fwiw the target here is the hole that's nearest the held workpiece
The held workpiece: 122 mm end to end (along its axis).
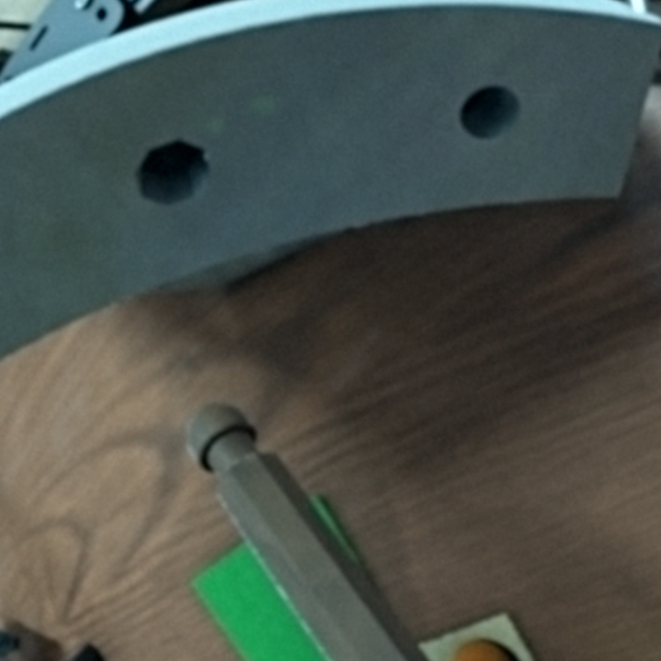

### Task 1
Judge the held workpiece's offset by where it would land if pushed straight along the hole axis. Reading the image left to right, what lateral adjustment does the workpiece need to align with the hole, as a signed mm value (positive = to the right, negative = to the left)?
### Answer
+2 mm
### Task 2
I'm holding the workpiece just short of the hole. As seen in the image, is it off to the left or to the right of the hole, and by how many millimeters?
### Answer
To the left, 2 mm
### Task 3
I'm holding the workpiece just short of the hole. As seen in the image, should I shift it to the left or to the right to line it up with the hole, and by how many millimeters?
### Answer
To the right, 2 mm
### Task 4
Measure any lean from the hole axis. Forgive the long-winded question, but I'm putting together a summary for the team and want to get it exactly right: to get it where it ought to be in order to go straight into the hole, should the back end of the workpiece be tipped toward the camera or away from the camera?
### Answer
Toward
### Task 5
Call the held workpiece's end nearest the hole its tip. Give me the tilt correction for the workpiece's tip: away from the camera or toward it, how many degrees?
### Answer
Away from the camera, 1.8°
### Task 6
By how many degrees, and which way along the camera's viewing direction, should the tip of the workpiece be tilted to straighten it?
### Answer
1.8° away from the camera
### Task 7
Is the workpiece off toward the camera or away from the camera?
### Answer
away from the camera
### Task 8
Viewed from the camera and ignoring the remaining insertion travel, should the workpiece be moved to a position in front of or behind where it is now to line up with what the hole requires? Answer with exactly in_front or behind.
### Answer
in_front
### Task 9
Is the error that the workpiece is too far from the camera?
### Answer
Yes
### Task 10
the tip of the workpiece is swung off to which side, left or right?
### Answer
left
